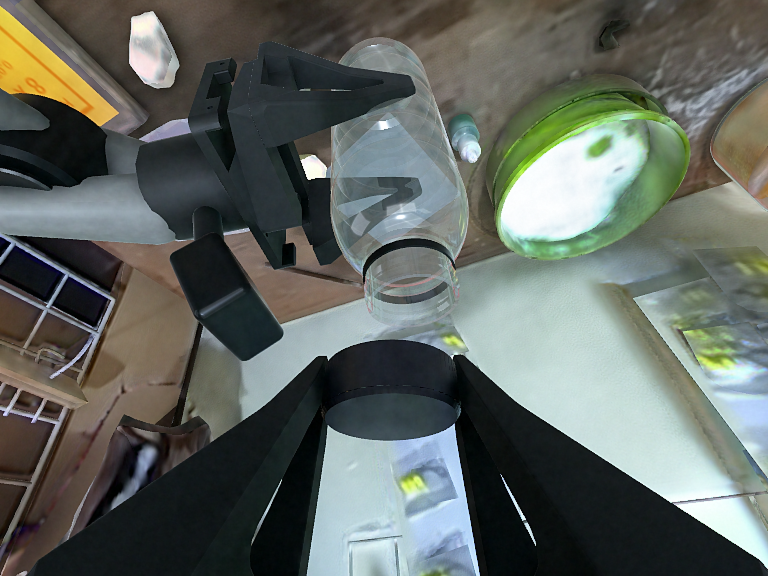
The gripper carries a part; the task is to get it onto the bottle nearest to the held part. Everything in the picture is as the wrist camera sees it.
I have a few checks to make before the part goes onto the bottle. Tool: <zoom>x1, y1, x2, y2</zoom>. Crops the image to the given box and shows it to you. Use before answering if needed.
<zoom>120, 110, 520, 510</zoom>
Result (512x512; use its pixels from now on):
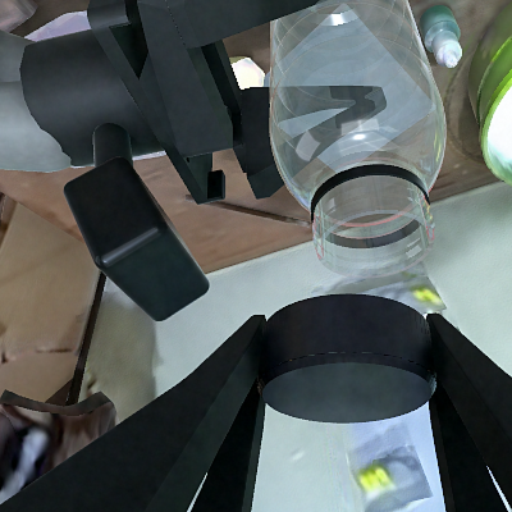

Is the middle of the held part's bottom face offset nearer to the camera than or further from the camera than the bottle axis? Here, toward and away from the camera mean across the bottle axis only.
nearer

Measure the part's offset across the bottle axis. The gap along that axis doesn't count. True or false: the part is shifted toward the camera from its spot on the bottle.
True

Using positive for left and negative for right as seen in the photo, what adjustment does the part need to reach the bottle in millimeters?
-10.8 mm

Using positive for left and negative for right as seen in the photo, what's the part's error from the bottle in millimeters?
+10.8 mm

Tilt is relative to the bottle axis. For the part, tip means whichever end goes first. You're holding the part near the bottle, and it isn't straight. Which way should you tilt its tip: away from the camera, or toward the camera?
toward

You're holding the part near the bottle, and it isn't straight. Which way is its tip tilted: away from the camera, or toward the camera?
away
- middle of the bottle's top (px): (375, 247)
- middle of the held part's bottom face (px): (345, 336)
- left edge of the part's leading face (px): (263, 341)
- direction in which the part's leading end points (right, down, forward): [-0.01, -0.78, 0.63]
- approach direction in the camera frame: [-0.08, -0.79, 0.60]
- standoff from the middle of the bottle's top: 36.2 mm
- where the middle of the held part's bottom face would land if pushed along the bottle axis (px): (334, 215)
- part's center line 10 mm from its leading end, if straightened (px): (349, 379)
